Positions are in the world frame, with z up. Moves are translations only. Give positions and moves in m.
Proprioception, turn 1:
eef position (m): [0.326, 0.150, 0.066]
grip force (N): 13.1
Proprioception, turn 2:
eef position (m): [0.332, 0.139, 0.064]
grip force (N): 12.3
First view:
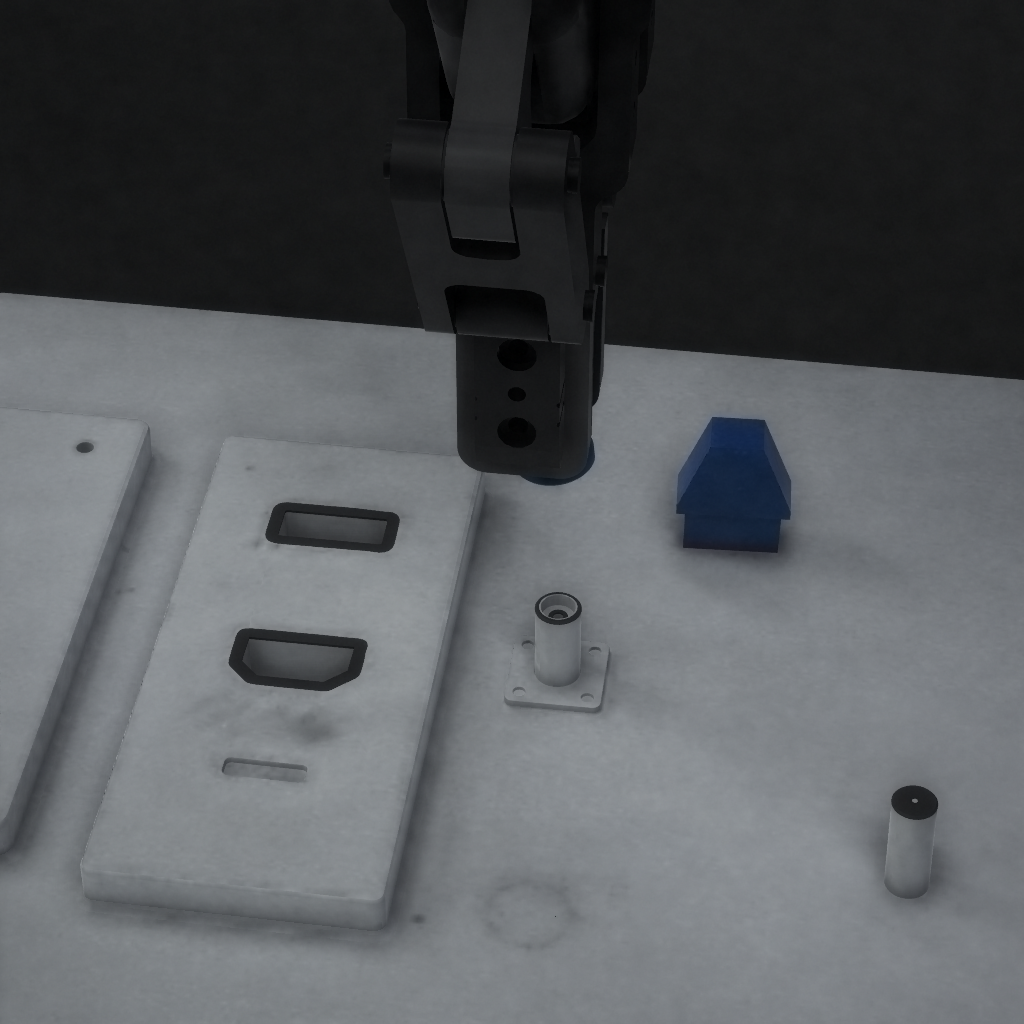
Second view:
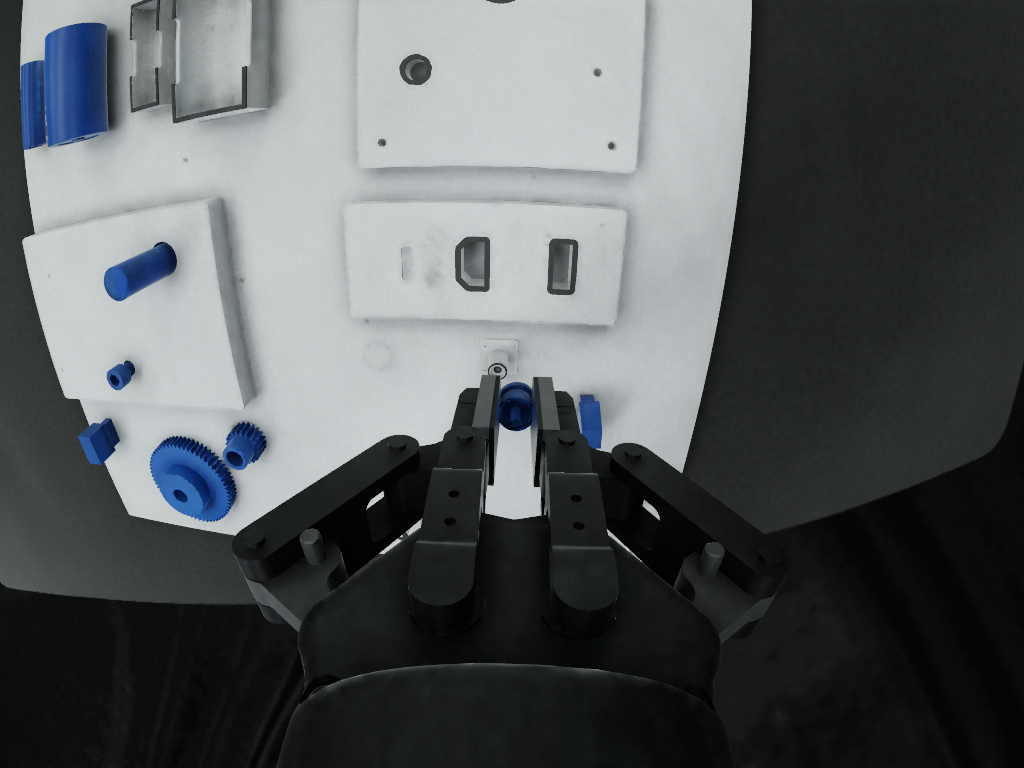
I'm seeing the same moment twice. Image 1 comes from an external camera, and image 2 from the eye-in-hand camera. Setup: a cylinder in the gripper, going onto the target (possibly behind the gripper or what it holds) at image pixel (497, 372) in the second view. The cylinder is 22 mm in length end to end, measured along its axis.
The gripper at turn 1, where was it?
[0.326, 0.150, 0.066]

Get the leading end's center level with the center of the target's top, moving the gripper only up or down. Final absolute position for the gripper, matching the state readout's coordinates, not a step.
[0.332, 0.139, 0.038]

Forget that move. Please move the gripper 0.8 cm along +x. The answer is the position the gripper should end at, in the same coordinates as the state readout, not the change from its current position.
[0.340, 0.139, 0.064]
